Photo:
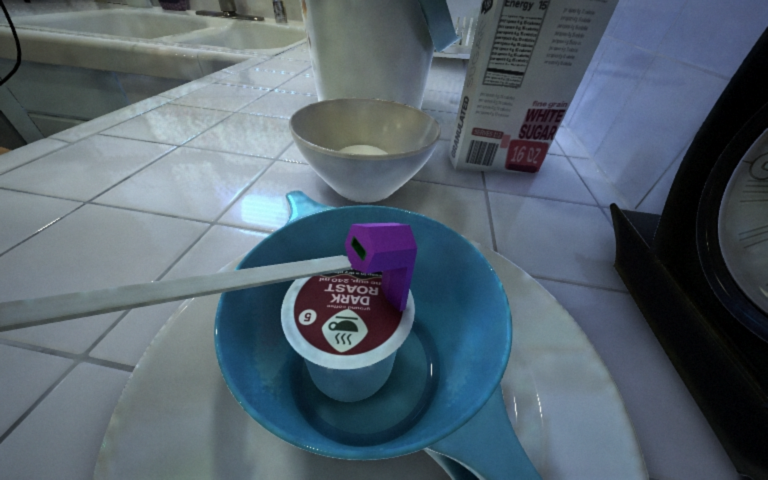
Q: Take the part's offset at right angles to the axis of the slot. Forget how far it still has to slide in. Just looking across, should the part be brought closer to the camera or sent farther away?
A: farther away

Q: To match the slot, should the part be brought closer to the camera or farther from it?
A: Farther

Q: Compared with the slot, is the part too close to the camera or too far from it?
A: Too close

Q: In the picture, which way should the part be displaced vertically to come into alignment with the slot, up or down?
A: Up

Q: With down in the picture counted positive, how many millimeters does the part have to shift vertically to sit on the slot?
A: -3.5 mm
